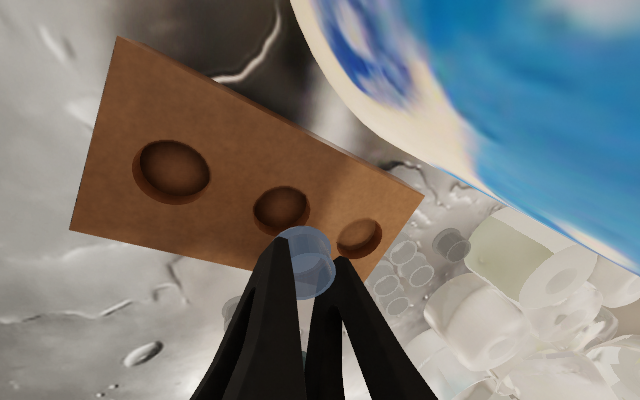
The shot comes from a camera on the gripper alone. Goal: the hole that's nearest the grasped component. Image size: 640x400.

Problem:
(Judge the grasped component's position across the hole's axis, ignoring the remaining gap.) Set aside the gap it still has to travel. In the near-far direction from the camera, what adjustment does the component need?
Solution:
Move it nearer the camera.

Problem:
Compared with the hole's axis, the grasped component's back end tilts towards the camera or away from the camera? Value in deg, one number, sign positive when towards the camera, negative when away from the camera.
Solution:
0.4
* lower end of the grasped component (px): [299, 251]
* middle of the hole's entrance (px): [282, 212]
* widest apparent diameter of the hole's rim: 58 px
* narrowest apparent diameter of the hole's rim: 50 px
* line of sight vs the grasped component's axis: 39.0 degrees
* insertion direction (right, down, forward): [-0.26, -0.44, 0.86]
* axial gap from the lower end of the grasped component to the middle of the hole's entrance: 0.0249 m
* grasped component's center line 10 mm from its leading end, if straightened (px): [305, 270]
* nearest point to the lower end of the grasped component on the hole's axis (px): [292, 246]
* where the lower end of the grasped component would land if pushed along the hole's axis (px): [288, 217]
